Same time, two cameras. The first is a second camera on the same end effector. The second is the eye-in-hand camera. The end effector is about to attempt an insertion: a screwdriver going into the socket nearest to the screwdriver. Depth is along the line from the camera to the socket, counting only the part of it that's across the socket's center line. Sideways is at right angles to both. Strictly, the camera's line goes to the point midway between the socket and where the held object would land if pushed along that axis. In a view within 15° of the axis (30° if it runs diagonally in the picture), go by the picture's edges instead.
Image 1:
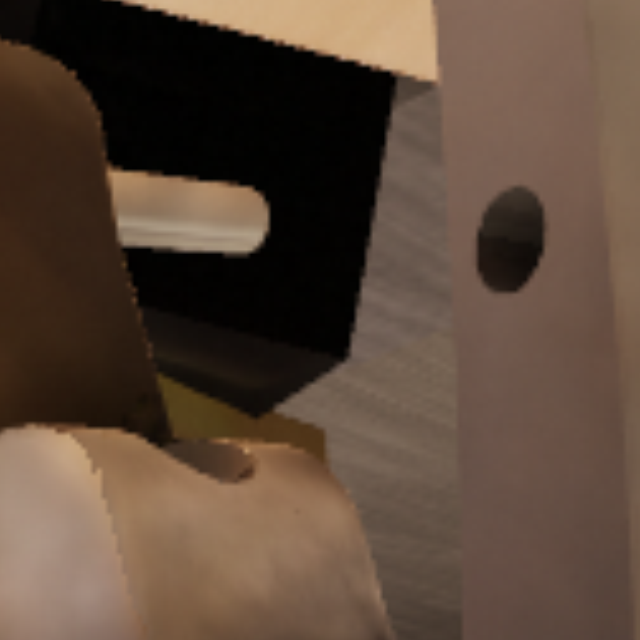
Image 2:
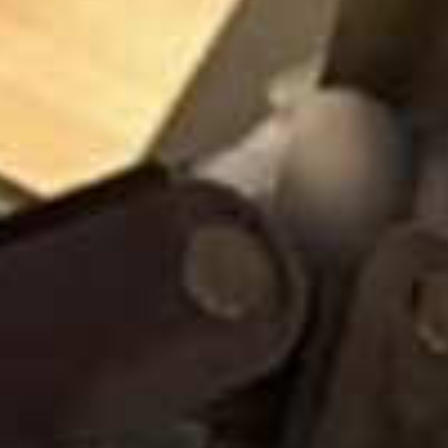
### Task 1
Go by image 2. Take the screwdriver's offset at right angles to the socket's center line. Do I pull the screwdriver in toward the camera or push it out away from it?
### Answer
Push it out away from the camera, 3 mm.

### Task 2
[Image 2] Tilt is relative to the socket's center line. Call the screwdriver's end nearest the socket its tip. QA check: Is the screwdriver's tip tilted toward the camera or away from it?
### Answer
The tip is tilted 10° away from the camera.

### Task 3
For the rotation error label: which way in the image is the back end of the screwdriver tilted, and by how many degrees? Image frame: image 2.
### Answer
Right, 16°

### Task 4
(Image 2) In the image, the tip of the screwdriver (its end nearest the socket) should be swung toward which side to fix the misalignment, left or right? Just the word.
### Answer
right

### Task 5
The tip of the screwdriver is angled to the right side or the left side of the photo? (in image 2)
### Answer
It is angled to the left side.
